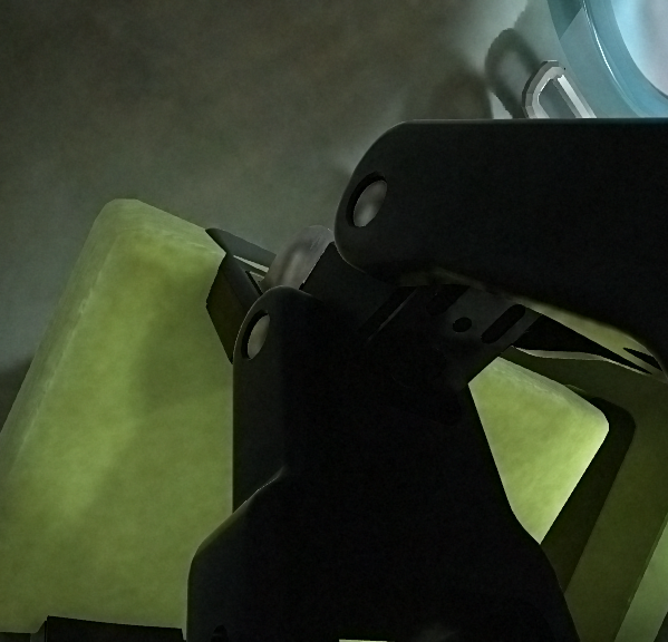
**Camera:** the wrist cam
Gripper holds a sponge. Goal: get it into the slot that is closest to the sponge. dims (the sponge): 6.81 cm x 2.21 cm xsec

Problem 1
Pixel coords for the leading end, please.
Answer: (519, 517)

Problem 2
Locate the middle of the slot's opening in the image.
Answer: (539, 527)

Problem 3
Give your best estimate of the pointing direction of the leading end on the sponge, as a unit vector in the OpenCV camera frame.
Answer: [0.78, 0.32, 0.54]

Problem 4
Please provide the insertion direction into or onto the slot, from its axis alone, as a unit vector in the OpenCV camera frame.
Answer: [0.74, 0.28, 0.61]

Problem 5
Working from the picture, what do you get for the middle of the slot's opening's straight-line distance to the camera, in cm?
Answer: 16.7 cm

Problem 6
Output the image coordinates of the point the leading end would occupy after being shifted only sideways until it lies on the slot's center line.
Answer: (528, 526)

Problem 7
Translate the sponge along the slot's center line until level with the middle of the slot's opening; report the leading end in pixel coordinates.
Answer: (531, 518)

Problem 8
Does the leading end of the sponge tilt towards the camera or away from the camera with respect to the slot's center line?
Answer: towards

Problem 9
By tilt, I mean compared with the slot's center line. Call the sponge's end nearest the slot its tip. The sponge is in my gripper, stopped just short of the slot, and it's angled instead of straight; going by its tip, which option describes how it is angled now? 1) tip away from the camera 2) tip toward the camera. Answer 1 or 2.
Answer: 2

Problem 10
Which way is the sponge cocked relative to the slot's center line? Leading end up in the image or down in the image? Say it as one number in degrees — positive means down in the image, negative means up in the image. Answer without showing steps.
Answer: 3.4

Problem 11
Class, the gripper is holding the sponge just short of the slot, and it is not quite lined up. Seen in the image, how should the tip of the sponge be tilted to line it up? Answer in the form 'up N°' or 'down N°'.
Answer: up 3.4°

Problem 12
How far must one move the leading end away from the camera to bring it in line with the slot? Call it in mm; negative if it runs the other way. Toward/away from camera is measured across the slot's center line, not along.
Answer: -2.6

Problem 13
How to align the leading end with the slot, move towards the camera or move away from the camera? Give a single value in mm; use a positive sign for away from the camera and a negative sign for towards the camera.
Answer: -2.6

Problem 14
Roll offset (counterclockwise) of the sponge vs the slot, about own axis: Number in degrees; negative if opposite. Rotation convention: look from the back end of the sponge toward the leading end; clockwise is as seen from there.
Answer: -7.9

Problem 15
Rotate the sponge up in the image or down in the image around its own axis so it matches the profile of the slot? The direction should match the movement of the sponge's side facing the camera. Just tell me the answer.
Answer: up

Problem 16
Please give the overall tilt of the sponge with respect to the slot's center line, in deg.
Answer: 5.0
